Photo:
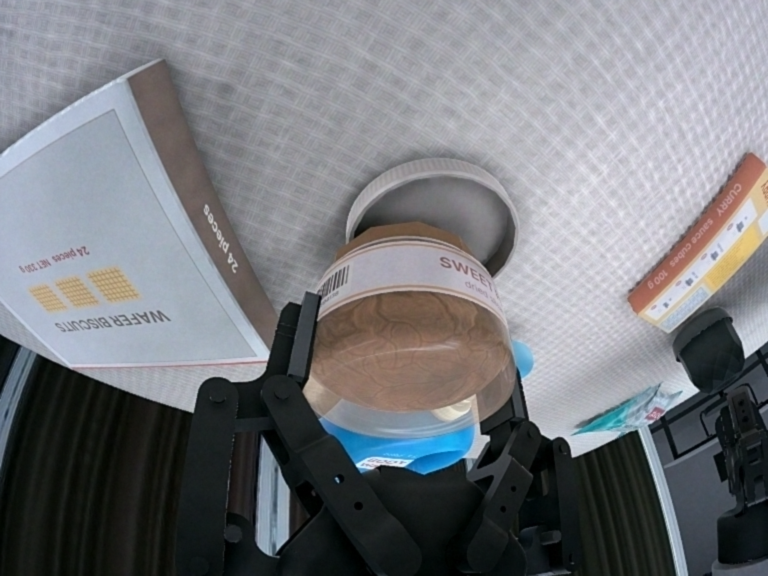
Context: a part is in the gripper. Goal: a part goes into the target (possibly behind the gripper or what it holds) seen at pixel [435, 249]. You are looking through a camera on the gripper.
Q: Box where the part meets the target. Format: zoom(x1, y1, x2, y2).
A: zoom(260, 90, 610, 440)
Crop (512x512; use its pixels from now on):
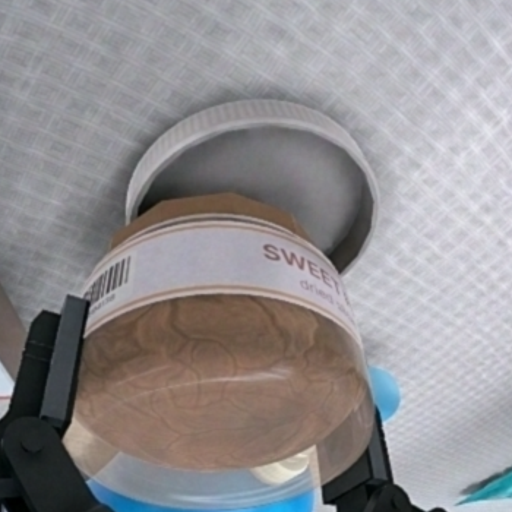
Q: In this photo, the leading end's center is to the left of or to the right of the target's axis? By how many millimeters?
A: Left, 17.8 mm
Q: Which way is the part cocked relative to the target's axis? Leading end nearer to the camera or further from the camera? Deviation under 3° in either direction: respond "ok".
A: Further
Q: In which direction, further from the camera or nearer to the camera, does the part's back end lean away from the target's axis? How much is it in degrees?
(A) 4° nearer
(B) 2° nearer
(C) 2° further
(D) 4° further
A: A
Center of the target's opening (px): (257, 232)
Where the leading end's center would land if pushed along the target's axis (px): (210, 276)
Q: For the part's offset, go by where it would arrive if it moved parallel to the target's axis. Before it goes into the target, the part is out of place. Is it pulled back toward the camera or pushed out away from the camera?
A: Pushed out
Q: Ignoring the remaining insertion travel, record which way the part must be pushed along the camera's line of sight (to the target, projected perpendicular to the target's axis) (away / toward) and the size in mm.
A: Toward, 15.8 mm
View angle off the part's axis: 44°
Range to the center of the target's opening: 16.4 cm
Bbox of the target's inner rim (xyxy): [135, 126, 373, 311]
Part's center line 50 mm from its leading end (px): (218, 417)
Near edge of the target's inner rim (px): (241, 127)
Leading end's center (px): (211, 288)
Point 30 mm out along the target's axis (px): (274, 304)
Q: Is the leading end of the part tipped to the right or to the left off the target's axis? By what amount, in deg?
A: Right, 3°
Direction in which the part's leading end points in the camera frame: [0.01, -0.69, 0.72]
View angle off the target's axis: 43°
